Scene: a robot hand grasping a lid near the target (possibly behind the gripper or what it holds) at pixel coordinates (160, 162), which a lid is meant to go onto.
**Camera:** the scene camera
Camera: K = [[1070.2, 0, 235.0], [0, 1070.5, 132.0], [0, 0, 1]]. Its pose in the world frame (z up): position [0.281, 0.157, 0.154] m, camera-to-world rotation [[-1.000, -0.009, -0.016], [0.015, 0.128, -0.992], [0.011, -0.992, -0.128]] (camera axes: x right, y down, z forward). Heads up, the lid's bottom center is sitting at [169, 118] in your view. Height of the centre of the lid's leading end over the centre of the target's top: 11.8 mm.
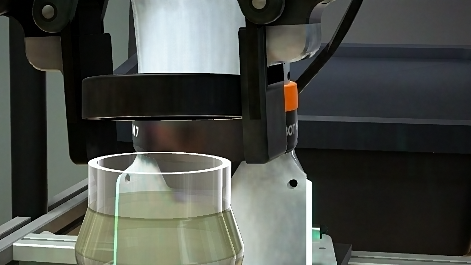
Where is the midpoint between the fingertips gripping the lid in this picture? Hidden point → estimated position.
[177, 168]
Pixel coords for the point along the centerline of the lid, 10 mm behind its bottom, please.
[169, 83]
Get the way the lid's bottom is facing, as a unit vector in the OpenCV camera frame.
[0.01, 1.00, -0.01]
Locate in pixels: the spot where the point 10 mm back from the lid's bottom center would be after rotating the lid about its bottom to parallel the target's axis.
[169, 83]
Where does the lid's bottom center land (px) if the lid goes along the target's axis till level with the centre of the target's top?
[169, 158]
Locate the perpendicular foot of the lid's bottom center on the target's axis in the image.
[160, 120]
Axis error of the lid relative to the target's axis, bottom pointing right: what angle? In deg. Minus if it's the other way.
0.7
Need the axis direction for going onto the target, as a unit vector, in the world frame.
[0.00, 0.00, -1.00]
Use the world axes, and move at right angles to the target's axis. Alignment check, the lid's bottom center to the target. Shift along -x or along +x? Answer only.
+x
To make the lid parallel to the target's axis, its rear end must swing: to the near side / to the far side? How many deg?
8.2 degrees to the near side
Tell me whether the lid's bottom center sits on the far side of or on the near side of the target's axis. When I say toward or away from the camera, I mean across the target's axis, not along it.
Far side
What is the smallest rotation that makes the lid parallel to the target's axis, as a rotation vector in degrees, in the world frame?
[-8, -1, 0]
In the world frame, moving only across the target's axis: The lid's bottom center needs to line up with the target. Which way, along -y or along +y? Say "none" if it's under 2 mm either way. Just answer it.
+y
